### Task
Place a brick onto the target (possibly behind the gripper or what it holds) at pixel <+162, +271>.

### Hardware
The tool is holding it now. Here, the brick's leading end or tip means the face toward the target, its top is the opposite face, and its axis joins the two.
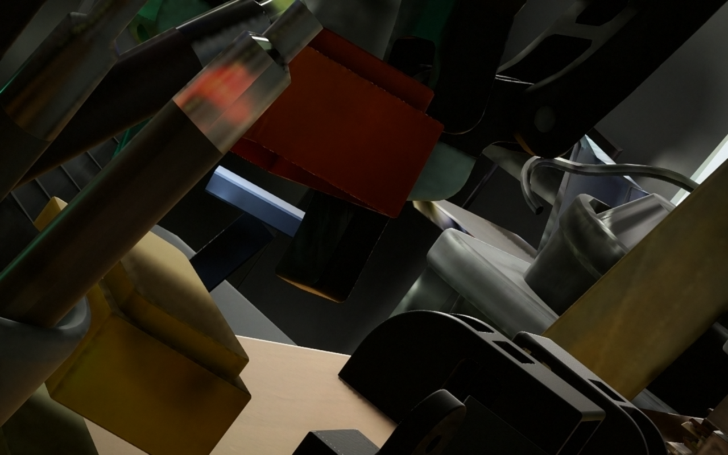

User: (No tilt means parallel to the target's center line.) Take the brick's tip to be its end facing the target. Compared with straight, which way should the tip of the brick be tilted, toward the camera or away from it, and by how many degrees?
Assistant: Away from the camera, 10°
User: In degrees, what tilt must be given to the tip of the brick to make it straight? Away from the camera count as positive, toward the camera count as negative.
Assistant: +10°
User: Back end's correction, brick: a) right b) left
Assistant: a
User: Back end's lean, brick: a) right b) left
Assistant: b
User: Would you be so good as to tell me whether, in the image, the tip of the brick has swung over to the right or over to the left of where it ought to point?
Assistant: It has swung 9° over to the right.
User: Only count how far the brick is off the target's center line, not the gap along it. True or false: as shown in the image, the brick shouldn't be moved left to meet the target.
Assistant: False
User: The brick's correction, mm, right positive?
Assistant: -2.7 mm
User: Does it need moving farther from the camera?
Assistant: Yes.
